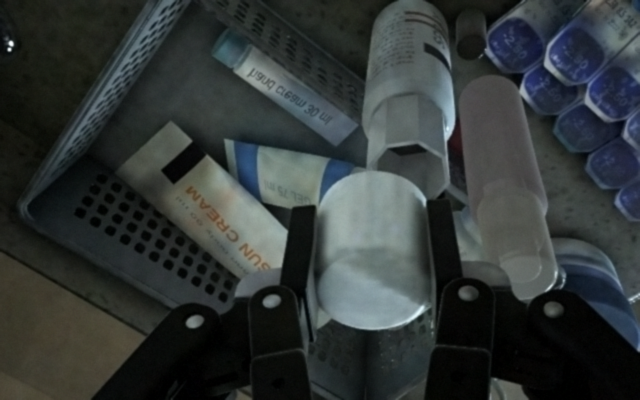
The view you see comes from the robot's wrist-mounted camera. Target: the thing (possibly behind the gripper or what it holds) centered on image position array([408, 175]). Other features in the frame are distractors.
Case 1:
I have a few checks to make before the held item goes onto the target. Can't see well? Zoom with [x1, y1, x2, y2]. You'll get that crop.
[220, 30, 530, 340]
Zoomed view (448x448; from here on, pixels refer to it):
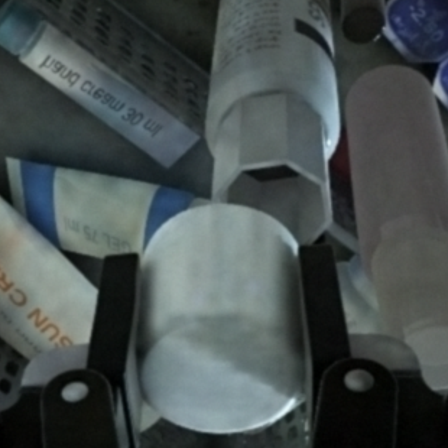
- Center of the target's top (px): (272, 210)
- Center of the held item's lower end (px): (222, 264)
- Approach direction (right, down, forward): [0.10, -0.59, 0.80]
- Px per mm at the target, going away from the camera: 3.5
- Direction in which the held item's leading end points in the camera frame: [0.08, -0.60, 0.79]
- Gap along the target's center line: 26.1 mm
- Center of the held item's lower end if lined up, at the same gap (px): (272, 278)
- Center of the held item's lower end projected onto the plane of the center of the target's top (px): (226, 197)
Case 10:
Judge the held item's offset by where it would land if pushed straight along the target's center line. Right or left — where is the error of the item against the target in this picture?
Left
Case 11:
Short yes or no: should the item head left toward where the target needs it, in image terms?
No
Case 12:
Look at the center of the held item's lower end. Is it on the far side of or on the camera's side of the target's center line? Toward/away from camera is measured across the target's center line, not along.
Camera's side
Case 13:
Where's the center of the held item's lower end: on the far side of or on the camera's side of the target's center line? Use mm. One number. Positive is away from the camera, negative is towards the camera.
-3.4
